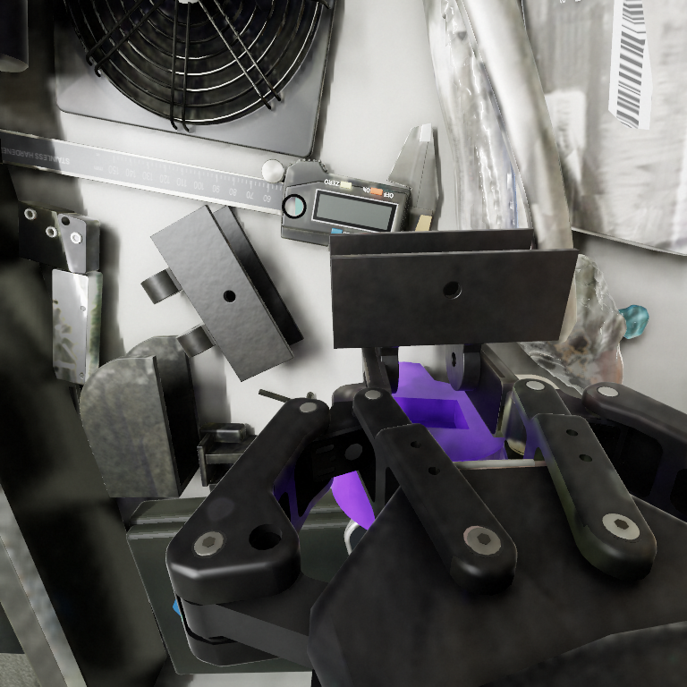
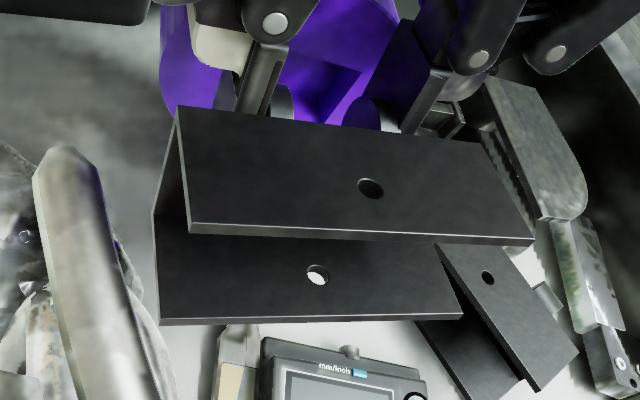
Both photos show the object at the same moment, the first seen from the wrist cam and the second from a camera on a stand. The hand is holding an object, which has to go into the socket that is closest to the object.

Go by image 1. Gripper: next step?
Swing the object's back end 8 deg away from the camera, pivoting on its leading end. Twist it 6 deg clockwise, as seen from its back end. Shift the object 8.4 mm away from the camera. Then push it straight in.

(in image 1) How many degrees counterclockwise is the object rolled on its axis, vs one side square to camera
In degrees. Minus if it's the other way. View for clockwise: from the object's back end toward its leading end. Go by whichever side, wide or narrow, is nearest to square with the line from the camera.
14
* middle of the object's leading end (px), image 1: (422, 387)
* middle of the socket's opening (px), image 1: (418, 411)
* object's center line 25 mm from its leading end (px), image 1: (426, 330)
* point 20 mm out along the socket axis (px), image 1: (422, 368)
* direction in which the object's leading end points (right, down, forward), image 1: [0.02, 0.89, 0.45]
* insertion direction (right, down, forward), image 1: [-0.02, 0.95, 0.32]
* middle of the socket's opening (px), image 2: (287, 85)
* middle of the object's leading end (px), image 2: (308, 105)
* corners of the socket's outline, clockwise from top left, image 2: (244, 35), (362, 72), (322, 126), (212, 98)
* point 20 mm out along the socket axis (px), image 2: (294, 137)
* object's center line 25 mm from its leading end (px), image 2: (329, 171)
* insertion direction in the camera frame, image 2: [-0.13, -0.83, 0.54]
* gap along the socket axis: 15.2 mm
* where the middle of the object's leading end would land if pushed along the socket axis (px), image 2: (301, 66)
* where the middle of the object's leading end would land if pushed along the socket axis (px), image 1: (418, 421)

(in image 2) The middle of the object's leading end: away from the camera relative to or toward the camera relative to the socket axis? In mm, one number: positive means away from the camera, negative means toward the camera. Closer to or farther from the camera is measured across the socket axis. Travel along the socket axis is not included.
-6.7

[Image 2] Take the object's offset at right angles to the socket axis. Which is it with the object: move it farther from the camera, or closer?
Move it farther from the camera, 6.7 mm.
